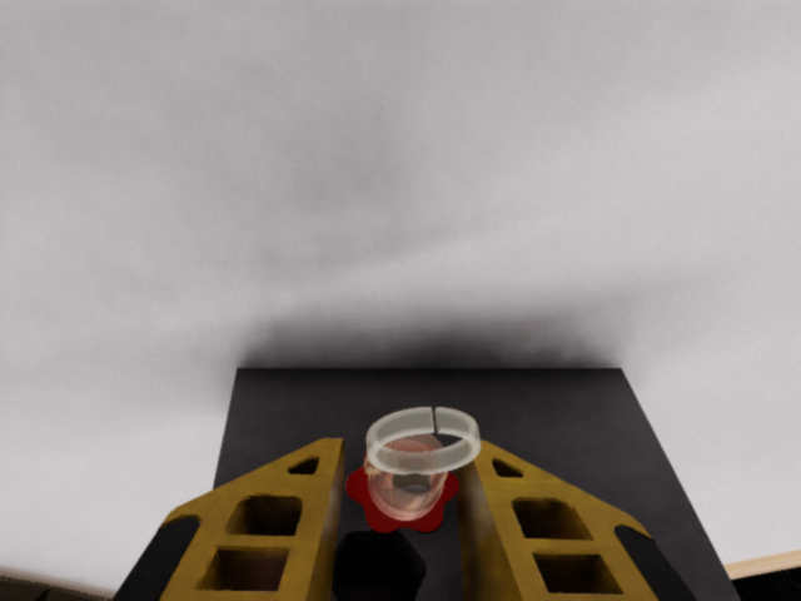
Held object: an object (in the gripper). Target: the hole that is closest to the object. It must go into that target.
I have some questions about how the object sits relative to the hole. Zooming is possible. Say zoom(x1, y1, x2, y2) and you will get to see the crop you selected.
zoom(160, 201, 560, 601)
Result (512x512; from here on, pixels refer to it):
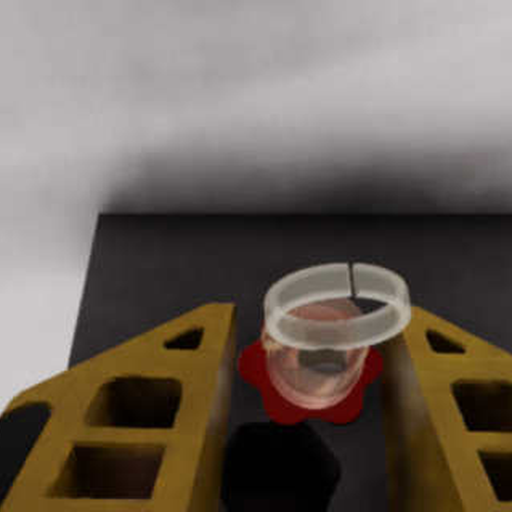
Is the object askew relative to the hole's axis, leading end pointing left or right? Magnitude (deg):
6 degrees left
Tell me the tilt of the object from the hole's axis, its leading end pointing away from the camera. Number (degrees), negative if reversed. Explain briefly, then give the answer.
If it were straight, the object would be seen about 30° from end-on
It's seen about 22° from end-on
Its rear end leans 30 - 22 = 8° closer to the camera, so its leading end points farther from the camera
So: +8
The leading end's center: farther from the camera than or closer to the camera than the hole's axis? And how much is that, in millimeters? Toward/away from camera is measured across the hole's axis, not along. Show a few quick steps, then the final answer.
Leading end at (309, 368), hole at (275, 473)
Gap along the axis ≈ 27.6 mm
Pushed straight in, it lands at (296, 441)
Its miss has a component of 35.1 px farther from the camera
Scale that way ≈ 5.26 px/mm
Offset = 35.1 / 5.26 = 6.7 mm
So: 6.7 mm farther
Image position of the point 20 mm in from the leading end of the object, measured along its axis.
(332, 321)
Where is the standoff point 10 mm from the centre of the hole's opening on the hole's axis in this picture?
(279, 450)
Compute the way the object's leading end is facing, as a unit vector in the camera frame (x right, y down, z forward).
[-0.17, 0.63, 0.76]
